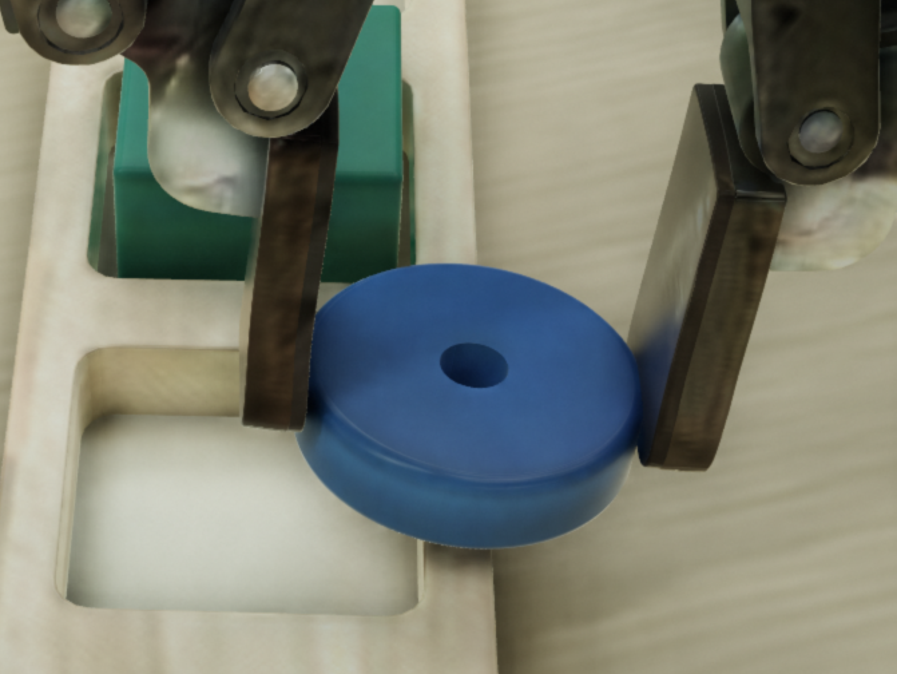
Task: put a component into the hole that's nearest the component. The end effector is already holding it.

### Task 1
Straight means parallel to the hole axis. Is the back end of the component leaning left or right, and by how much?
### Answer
Right, 4.7°
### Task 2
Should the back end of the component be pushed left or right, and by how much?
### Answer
Left, 4.7°
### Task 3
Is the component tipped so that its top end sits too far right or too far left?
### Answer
right
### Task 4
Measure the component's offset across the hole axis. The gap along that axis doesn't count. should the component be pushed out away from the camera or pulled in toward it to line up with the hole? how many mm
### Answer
pulled in toward the camera, 3.8 mm
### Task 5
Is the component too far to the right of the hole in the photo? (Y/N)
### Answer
Y
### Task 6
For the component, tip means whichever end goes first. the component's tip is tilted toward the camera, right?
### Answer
yes
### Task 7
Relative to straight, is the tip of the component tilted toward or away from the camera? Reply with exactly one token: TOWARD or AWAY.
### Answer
TOWARD
